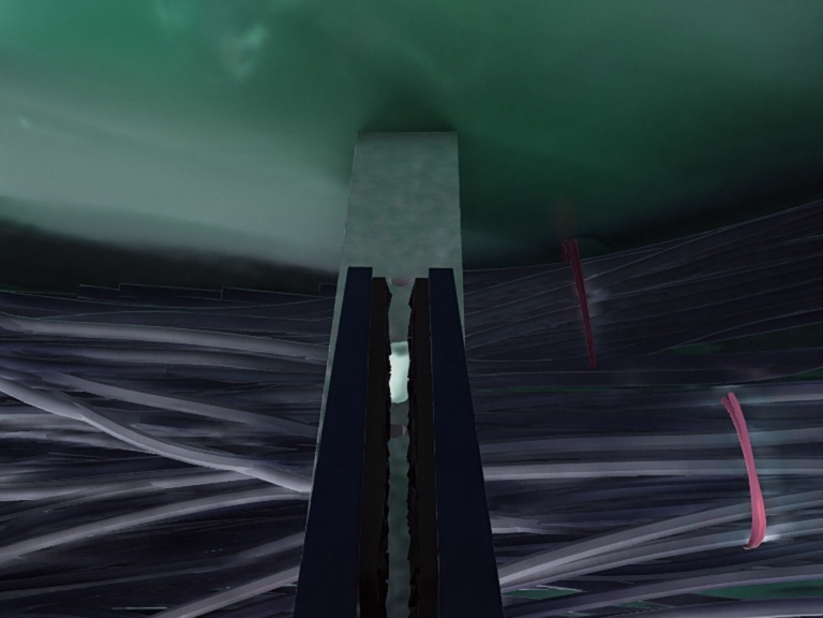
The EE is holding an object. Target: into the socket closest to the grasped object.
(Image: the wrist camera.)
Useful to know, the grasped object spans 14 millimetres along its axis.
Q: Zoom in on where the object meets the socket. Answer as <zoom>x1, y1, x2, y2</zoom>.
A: <zoom>320, 310, 470, 460</zoom>
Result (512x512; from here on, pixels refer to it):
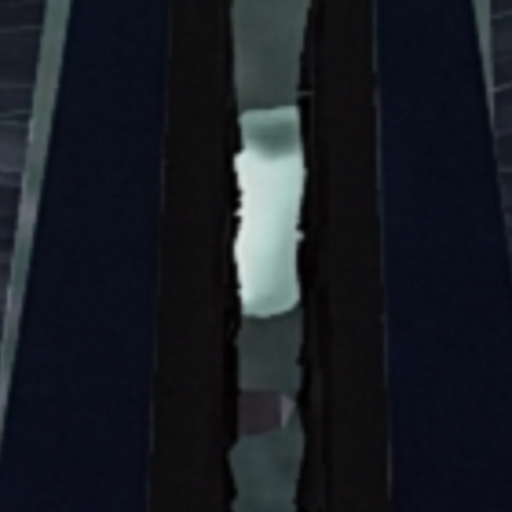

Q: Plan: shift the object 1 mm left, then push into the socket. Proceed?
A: No. Swing the object's tail end 4 deg left, pivoting on its leading end. Then make that move, and push it straight in.

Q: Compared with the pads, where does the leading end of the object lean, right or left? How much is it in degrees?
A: left, 1 deg
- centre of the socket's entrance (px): [246, 413]
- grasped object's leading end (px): [262, 316]
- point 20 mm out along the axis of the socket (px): [229, 145]
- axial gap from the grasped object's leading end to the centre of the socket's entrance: 8 mm
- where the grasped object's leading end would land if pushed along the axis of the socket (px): [268, 415]
